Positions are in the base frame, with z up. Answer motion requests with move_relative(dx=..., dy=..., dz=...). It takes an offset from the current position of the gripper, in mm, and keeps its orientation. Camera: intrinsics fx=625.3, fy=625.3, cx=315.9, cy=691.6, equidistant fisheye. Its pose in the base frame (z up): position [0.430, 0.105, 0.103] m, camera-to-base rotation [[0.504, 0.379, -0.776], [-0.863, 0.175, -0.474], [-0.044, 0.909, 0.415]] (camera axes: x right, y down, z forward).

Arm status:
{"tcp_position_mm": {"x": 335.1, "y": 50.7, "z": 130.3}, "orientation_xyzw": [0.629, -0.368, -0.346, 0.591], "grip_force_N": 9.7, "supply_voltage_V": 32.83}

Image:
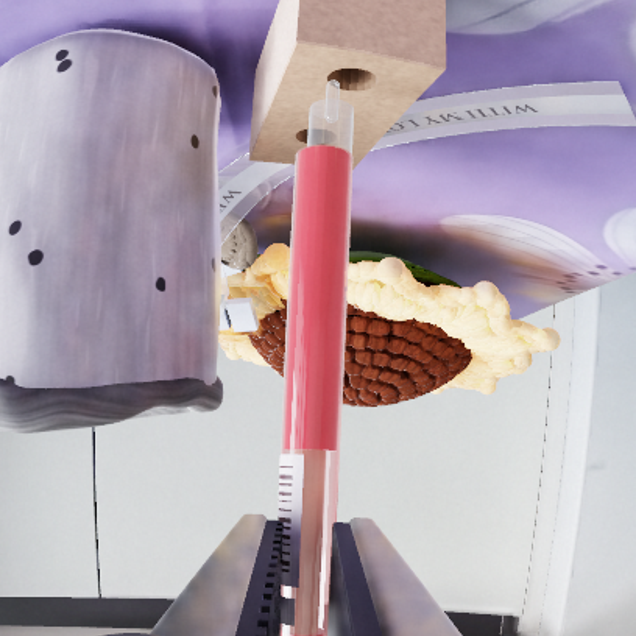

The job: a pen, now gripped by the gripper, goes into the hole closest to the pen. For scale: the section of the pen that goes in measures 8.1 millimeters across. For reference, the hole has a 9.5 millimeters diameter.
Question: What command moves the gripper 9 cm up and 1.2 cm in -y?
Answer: move_relative(dx=0.0, dy=-12.0, dz=90.0)
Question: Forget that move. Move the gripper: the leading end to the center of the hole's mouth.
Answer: move_relative(dx=2.3, dy=-2.7, dz=-0.1)
